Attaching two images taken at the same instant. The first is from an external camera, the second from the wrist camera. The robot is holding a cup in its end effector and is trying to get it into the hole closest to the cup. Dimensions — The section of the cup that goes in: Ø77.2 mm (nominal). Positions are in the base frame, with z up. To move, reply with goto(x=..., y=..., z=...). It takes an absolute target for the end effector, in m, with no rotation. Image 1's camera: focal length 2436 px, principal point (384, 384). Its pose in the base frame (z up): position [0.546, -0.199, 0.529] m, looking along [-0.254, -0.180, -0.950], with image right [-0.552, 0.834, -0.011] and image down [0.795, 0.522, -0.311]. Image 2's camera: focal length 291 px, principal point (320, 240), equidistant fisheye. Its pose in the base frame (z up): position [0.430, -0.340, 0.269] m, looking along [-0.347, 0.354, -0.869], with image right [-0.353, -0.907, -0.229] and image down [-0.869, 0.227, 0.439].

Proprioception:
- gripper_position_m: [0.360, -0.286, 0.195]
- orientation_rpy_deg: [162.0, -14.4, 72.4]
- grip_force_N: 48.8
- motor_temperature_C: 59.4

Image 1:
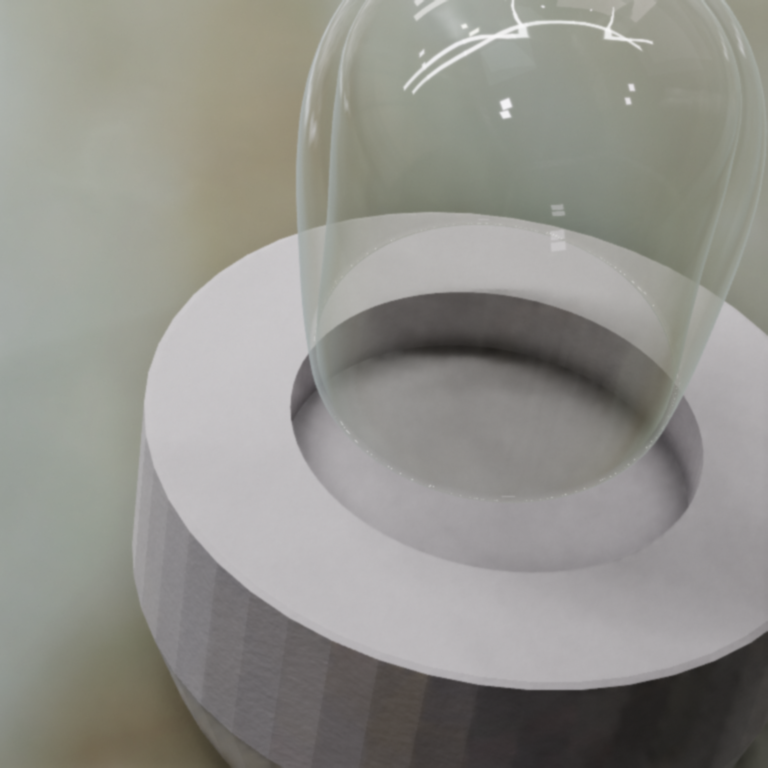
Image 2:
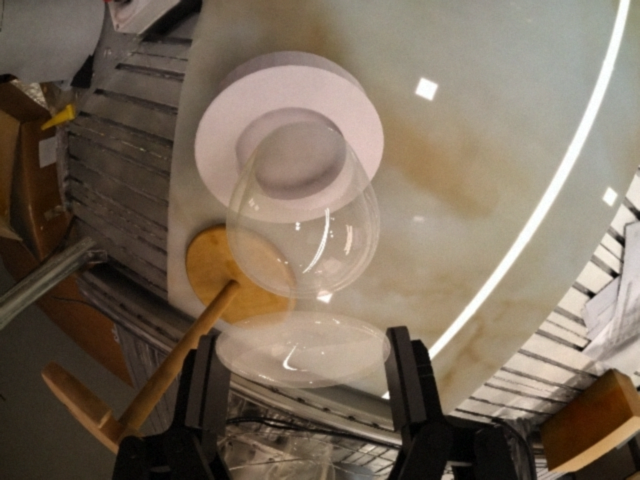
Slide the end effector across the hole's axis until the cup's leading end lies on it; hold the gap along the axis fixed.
goto(x=0.366, y=-0.280, z=0.200)
